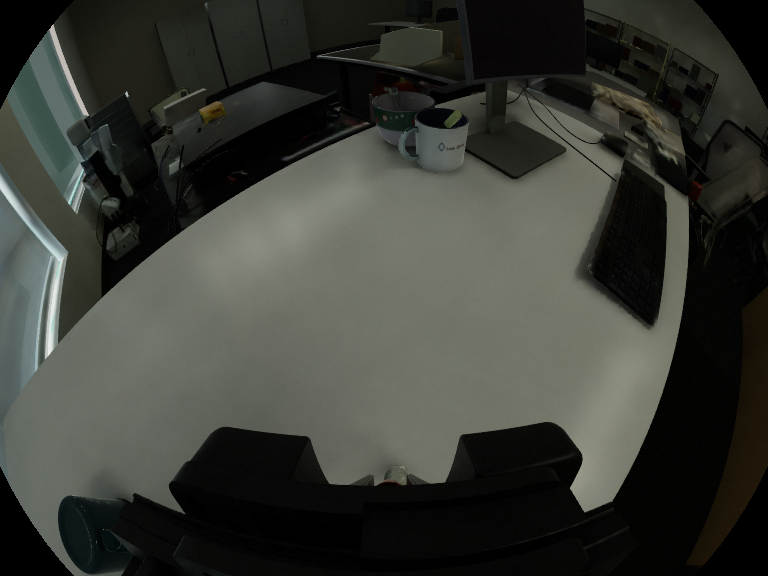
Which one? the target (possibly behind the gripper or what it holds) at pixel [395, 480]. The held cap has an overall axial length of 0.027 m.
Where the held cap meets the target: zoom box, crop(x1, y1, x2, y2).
crop(350, 440, 450, 540)
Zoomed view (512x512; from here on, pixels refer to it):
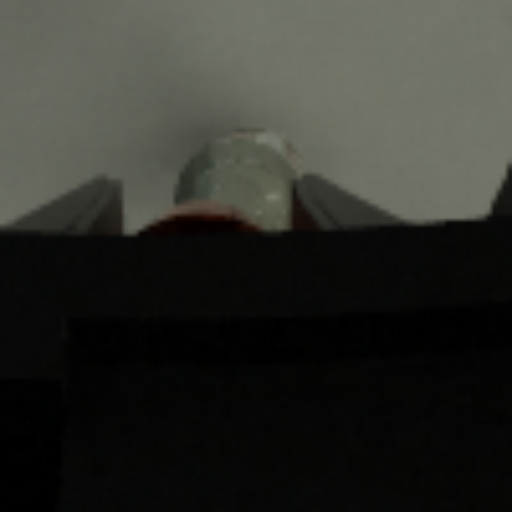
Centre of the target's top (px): (234, 207)
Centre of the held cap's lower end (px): (207, 262)
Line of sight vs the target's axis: 4 deg
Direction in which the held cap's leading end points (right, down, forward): [0.08, 0.46, 0.88]
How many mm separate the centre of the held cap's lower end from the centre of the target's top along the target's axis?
Unclear from nearly end-on: roughly 9 to 30 mm. A side view would settle it.
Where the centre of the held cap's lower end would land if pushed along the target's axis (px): (211, 245)
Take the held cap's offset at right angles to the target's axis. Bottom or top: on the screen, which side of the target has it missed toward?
bottom
